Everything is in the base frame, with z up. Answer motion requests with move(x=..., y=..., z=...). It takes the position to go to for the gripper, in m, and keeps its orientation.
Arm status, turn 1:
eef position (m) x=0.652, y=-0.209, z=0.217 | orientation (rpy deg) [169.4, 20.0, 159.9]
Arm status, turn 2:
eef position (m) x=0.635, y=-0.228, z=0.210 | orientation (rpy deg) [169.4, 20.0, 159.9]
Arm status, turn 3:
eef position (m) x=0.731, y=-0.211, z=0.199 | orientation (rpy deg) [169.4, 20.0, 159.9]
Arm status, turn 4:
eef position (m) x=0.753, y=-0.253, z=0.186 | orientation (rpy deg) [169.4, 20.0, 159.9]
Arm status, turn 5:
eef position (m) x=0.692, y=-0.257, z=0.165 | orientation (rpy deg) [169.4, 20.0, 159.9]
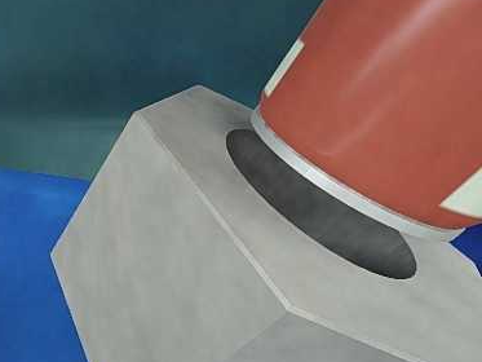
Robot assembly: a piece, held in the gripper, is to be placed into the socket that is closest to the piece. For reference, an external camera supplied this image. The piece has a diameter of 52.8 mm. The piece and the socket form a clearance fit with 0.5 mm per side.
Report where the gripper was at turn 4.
x=0.753, y=-0.253, z=0.186

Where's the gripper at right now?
x=0.692, y=-0.257, z=0.165
